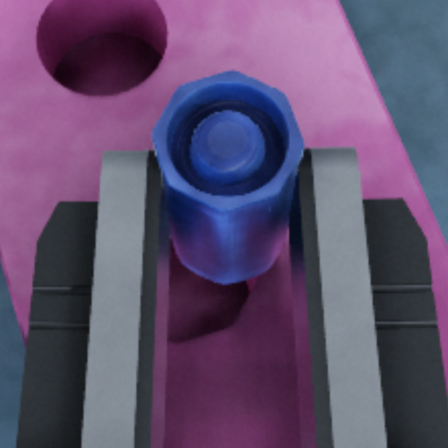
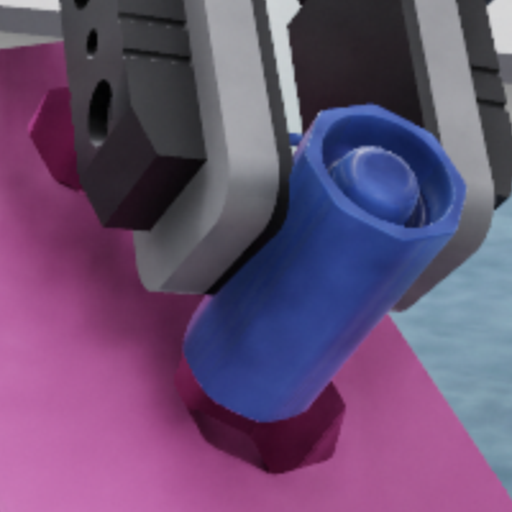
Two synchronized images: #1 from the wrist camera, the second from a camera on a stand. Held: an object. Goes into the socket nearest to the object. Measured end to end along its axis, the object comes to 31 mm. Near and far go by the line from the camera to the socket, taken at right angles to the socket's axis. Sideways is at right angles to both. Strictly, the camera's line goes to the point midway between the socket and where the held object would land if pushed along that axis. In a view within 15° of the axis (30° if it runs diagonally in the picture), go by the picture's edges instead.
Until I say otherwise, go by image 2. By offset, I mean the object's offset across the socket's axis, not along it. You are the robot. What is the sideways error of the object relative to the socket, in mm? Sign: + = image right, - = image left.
-3.0 mm
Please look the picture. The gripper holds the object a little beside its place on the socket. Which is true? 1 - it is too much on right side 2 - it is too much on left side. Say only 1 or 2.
2
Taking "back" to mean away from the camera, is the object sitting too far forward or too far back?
too far forward
